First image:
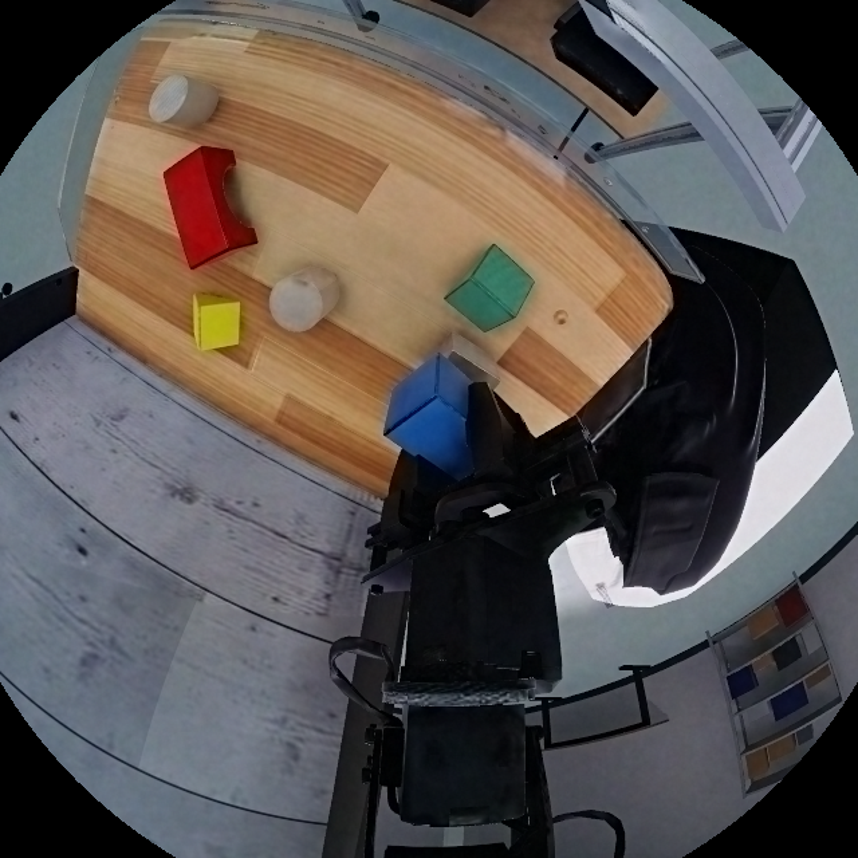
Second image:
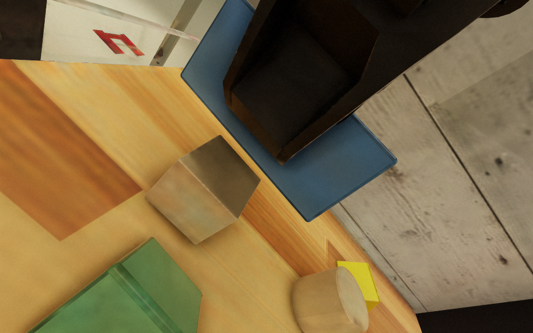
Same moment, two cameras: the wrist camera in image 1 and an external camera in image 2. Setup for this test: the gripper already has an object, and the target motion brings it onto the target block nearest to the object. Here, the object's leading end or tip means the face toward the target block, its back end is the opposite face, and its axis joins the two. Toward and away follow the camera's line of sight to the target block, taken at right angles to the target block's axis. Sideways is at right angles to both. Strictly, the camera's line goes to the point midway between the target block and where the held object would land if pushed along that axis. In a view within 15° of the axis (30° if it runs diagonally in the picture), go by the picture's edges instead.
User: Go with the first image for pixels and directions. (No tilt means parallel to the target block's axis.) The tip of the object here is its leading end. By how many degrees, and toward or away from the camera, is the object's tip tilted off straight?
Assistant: 9 degrees, toward the camera.

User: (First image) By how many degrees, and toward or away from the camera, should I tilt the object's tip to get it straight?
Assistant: 9 degrees, away from the camera.

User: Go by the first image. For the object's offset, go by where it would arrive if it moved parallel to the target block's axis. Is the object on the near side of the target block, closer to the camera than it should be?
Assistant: No

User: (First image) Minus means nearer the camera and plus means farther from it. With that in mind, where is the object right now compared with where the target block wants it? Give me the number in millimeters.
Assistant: +1.6 mm

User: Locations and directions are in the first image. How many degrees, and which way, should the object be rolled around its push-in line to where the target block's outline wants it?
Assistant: 13° counterclockwise.

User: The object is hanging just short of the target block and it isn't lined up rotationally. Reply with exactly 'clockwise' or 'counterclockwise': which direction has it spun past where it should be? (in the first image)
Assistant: clockwise
